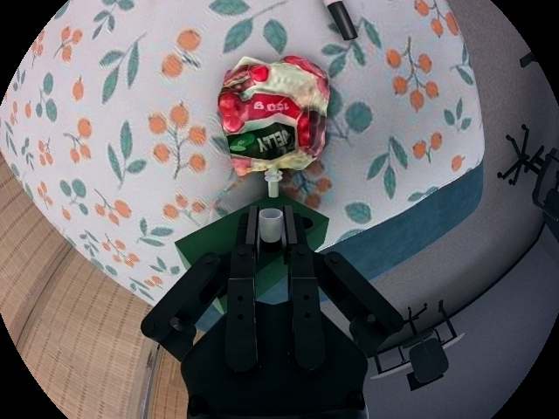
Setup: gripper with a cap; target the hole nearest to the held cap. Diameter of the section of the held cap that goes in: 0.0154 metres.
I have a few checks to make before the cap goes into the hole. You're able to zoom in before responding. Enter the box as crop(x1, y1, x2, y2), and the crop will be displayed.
crop(240, 200, 340, 300)
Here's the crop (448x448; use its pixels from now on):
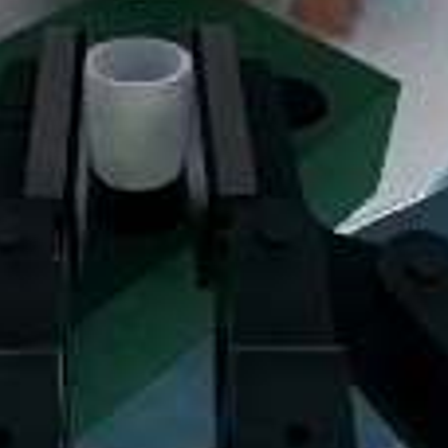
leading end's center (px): [137, 168]
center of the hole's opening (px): [138, 201]
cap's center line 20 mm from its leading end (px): [136, 60]
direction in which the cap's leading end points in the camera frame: [-0.02, 0.89, 0.45]
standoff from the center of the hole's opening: 10 mm
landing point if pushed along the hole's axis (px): [137, 210]

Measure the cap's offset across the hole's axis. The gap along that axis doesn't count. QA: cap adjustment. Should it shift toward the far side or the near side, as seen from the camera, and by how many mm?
Far side, 2 mm

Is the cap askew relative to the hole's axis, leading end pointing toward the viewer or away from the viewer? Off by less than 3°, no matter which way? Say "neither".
toward

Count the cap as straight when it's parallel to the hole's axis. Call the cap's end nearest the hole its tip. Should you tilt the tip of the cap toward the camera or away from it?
away
